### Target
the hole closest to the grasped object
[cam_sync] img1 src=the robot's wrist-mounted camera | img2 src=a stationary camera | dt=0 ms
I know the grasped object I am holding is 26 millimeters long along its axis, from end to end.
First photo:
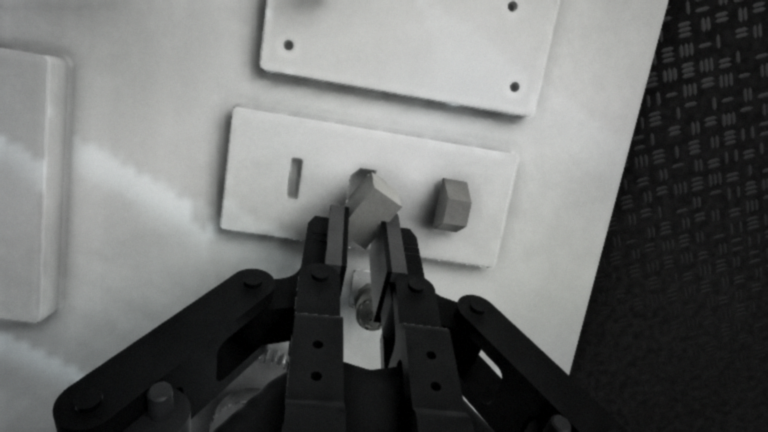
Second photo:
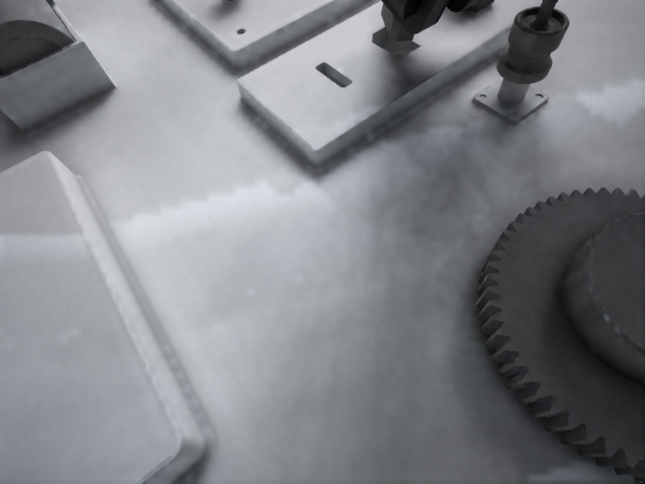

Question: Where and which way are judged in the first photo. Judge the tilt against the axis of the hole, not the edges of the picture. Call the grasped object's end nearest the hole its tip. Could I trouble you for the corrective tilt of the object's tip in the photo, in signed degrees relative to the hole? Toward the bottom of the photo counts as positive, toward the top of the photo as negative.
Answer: +13°
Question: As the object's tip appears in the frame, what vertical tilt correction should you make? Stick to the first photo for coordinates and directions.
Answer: Tip tilted down
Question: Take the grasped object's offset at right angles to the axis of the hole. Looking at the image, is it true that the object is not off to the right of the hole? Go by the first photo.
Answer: No
